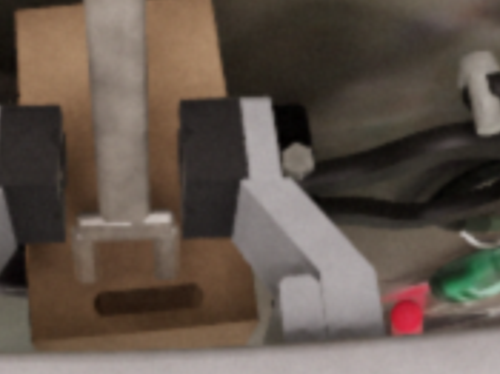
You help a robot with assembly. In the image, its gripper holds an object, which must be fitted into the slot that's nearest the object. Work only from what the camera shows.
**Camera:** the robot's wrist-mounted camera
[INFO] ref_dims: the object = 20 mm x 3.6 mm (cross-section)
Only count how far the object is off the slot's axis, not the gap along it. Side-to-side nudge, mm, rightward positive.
4.1 mm

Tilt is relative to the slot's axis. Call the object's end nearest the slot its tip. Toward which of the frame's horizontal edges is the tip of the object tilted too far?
Toward the bottom edge

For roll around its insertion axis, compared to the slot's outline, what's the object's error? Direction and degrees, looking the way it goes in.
Clockwise 3.5°

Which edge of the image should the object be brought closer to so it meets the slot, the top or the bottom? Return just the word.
bottom

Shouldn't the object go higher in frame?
No

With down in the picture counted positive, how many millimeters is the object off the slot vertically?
-4.1 mm
